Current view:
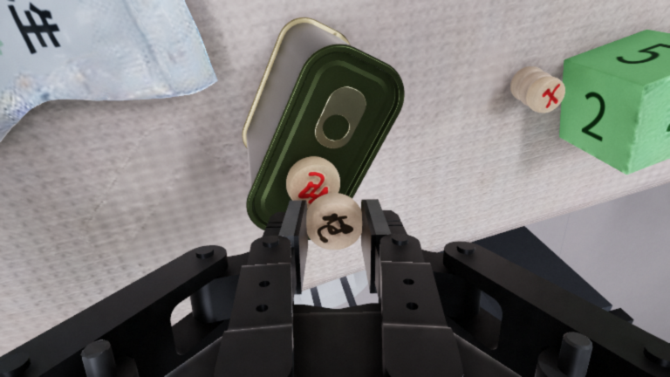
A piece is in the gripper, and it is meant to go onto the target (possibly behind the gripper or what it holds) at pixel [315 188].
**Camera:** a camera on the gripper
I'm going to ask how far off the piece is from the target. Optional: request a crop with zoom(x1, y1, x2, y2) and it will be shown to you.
zoom(280, 130, 400, 250)
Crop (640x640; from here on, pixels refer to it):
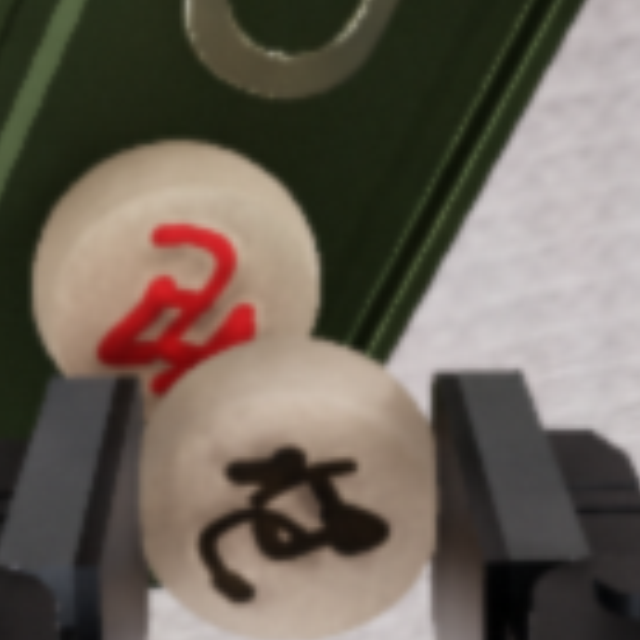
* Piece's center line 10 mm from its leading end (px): (289, 527)
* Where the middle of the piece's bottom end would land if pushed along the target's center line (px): (253, 373)
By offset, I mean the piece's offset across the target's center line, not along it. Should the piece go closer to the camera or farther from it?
Closer
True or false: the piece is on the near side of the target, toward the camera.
False
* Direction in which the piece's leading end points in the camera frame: [-0.02, -0.49, 0.87]
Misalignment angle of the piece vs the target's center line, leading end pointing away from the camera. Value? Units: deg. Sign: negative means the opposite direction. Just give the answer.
+5
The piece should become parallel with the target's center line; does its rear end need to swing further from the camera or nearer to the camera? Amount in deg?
5 degrees further
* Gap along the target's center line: 12.9 mm
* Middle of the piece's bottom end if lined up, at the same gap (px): (217, 395)
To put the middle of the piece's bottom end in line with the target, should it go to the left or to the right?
Left
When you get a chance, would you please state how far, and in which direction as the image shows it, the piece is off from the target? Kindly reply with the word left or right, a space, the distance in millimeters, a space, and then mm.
right 3.5 mm
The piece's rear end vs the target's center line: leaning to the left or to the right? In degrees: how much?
11 degrees left
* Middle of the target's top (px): (187, 313)
